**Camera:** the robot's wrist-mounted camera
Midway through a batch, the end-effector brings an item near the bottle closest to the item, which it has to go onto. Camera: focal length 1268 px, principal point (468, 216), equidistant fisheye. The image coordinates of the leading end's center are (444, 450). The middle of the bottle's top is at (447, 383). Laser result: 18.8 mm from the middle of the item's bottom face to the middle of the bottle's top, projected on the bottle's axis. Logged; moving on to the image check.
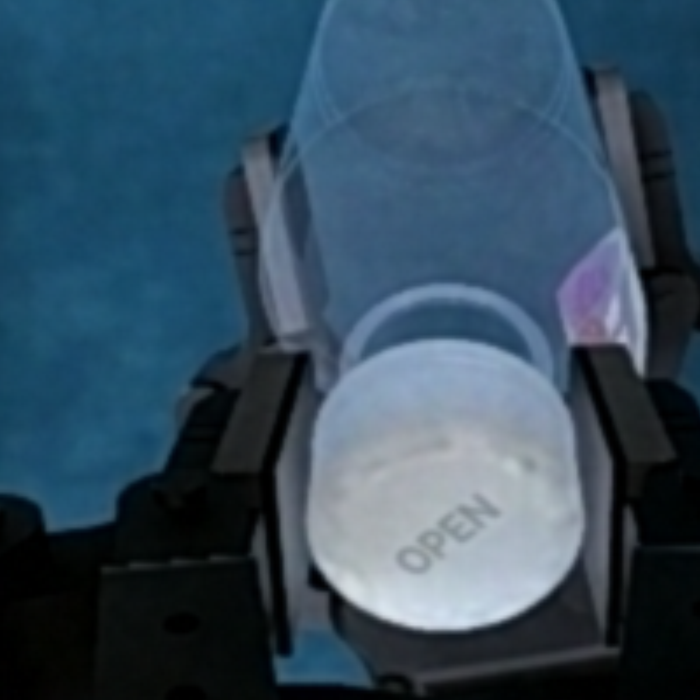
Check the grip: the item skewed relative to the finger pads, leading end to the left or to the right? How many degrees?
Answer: 0°
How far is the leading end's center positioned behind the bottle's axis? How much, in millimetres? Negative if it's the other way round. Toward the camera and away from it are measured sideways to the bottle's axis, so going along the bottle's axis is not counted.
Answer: -2.4
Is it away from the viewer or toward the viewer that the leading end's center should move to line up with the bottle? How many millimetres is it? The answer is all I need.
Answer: Away, 2.4 mm
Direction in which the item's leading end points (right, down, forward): [-0.02, -0.43, 0.90]
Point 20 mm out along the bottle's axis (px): (449, 470)
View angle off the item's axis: 36°
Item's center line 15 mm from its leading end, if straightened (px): (445, 526)
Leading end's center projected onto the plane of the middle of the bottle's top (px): (442, 368)
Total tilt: 1°
